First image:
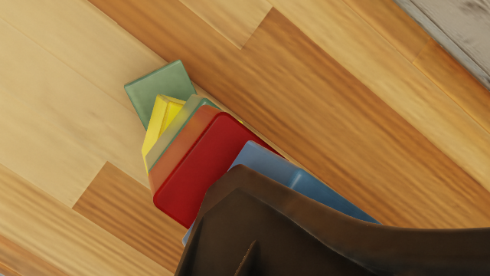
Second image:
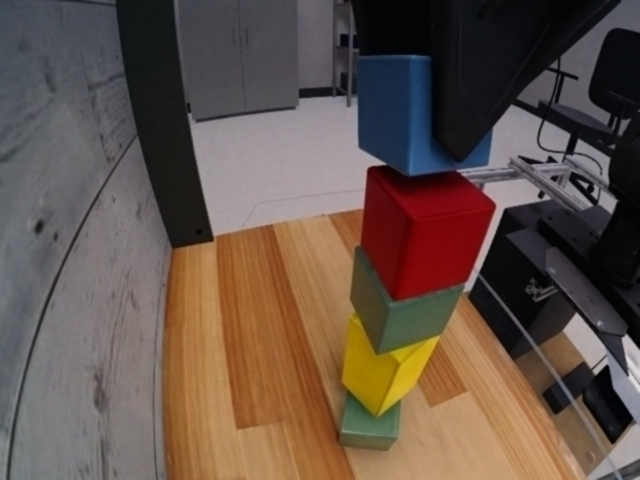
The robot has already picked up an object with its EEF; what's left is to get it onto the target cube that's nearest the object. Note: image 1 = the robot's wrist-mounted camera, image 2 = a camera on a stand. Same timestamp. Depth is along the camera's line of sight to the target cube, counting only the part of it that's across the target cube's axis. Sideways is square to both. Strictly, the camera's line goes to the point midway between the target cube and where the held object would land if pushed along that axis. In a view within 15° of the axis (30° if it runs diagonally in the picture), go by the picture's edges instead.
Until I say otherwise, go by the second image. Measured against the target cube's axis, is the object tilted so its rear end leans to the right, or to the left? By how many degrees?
left, 5°
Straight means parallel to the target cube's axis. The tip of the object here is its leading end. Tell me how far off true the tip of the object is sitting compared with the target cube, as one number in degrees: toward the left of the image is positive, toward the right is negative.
-5°
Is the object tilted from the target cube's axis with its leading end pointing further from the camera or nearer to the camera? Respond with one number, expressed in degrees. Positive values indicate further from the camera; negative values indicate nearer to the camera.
-6
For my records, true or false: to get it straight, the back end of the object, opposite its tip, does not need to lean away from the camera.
True
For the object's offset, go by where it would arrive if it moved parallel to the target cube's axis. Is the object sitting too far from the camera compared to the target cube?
Yes
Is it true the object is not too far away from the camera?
No
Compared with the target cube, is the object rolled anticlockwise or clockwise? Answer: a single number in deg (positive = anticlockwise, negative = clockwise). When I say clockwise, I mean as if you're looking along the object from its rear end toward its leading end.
4
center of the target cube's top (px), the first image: [231, 189]
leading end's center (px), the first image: [259, 217]
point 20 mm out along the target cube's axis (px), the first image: [250, 209]
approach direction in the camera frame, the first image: [-0.23, -0.12, 0.97]
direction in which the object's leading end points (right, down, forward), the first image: [-0.33, -0.19, 0.92]
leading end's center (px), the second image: [421, 156]
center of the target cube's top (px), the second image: [431, 183]
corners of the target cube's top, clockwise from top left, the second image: [363, 165], [443, 159], [501, 206], [411, 220]
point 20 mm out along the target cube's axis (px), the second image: [443, 116]
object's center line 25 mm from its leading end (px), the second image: [425, 72]
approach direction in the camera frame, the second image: [0.00, 0.78, 0.63]
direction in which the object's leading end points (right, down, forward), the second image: [0.05, 0.85, 0.52]
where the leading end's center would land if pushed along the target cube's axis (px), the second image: [419, 169]
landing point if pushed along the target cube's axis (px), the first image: [254, 212]
